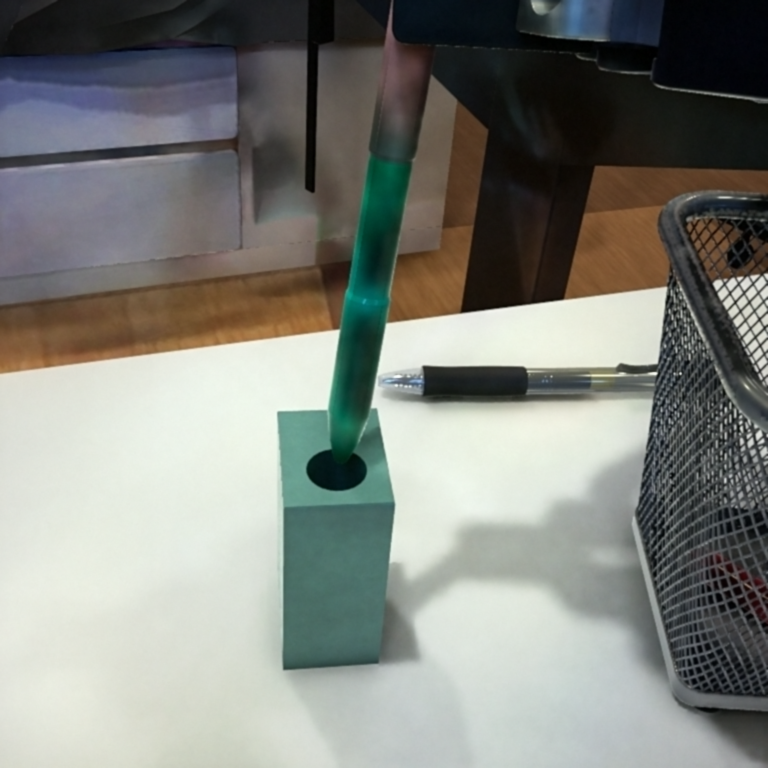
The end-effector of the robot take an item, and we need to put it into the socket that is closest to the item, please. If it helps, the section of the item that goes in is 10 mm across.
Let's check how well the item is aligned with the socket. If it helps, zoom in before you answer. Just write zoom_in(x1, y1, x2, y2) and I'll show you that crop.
zoom_in(230, 370, 440, 580)
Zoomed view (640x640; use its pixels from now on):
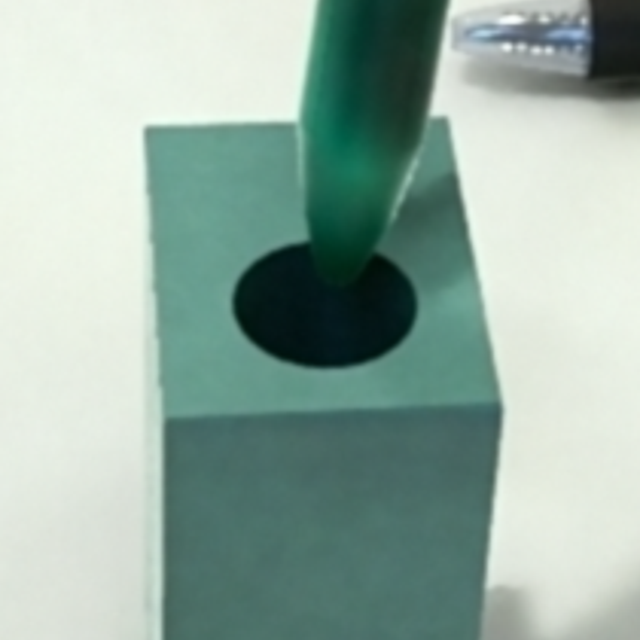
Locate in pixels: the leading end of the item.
(336, 277)
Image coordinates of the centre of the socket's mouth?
(325, 303)
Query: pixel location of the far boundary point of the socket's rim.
(328, 240)
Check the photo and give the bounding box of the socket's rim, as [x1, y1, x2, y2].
[232, 240, 418, 369]
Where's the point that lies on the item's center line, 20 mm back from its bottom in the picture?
(374, 48)
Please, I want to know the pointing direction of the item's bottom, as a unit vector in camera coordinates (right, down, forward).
[-0.16, 0.89, 0.42]
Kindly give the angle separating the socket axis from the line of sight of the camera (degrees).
47 deg
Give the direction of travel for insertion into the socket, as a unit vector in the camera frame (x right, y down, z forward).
[-0.07, 0.78, 0.62]
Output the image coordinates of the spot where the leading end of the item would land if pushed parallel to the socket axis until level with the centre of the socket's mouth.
(335, 288)
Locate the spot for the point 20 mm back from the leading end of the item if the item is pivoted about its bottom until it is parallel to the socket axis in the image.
(347, 78)
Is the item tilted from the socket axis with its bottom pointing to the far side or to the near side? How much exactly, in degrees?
Near side, 13 deg
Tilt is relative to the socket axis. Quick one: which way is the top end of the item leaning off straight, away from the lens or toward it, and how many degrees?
Away from the lens, 13°
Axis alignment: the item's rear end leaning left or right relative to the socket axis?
Right
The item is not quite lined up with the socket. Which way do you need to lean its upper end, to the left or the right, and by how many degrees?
To the left, 6°
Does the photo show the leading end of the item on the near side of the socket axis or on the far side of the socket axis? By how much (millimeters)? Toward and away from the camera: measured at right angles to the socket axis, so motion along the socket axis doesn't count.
Far side, 1.7 mm
